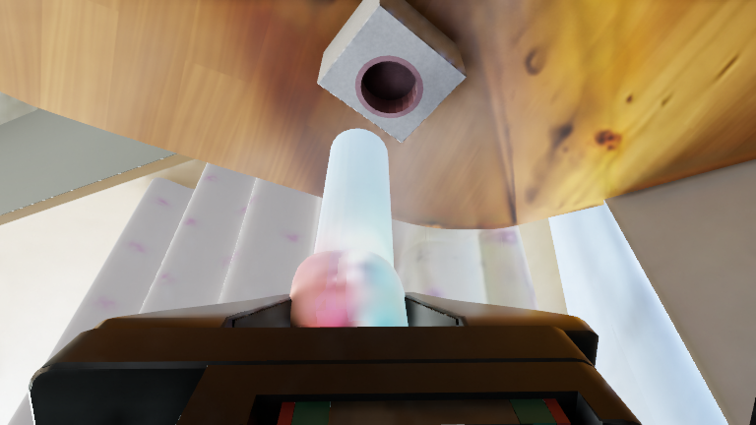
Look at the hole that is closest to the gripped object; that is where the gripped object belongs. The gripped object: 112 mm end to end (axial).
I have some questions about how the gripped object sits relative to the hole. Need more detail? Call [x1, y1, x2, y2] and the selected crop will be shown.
[180, 20, 540, 380]
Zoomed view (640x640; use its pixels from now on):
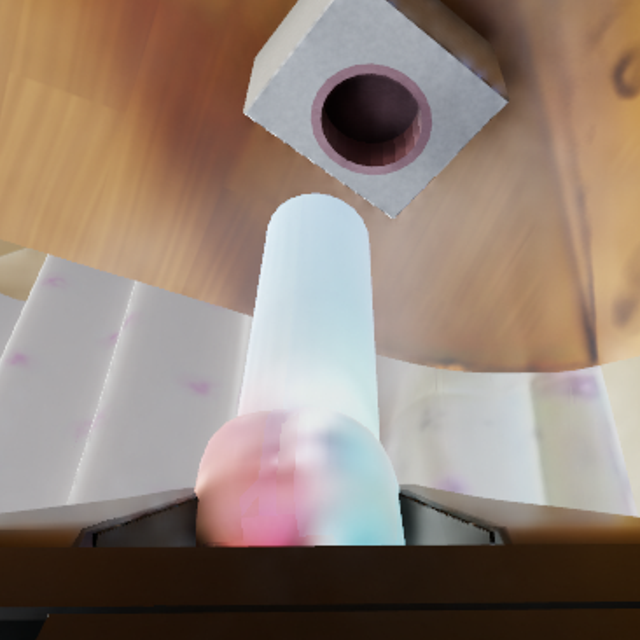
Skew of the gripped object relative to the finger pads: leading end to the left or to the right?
right
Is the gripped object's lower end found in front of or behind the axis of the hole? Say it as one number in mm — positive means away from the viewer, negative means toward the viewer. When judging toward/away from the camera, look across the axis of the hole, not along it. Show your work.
Leading end at (318, 238), hole at (371, 121)
Gap along the axis ≈ 30.2 mm
Pushed straight in, it lands at (322, 174)
Its miss has a component of 53.8 px away from the viewer
Scale that way ≈ 3.52 px/mm
Offset = 53.8 / 3.52 = 15.3 mm
Answer: 15.3
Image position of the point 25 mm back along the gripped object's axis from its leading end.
(314, 291)
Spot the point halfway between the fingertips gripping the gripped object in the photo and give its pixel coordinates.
(305, 522)
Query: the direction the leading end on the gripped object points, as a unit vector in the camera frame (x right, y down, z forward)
[0.00, -0.55, 0.83]
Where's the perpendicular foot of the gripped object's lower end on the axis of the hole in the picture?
(373, 181)
